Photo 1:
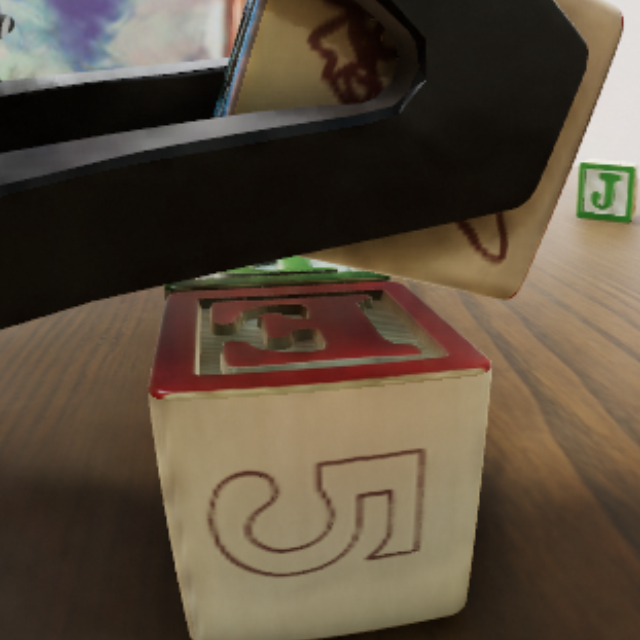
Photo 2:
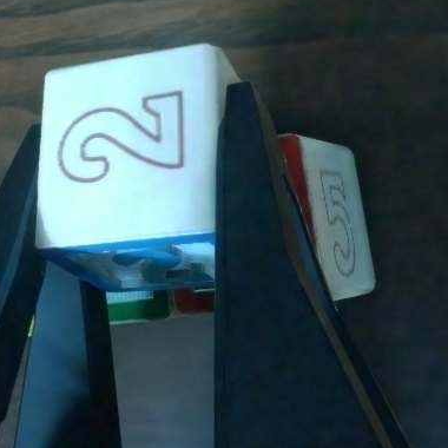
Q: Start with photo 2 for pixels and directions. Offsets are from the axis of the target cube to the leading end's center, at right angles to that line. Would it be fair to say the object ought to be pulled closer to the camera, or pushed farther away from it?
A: pulled
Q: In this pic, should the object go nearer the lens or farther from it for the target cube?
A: Nearer
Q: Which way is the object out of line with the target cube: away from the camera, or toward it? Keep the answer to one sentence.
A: It is out of line away from the camera.
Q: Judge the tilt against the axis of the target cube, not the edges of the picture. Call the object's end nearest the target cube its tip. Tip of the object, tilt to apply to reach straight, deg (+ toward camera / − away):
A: 9°
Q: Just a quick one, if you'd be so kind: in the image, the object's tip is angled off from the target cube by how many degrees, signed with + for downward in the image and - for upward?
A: +17°
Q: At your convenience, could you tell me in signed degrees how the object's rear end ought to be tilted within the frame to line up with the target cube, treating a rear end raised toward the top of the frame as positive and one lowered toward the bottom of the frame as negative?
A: -17°
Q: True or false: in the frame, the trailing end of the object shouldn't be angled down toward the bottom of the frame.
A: False
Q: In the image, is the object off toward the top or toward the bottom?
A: Top
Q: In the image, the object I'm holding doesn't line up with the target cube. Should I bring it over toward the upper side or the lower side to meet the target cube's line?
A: lower
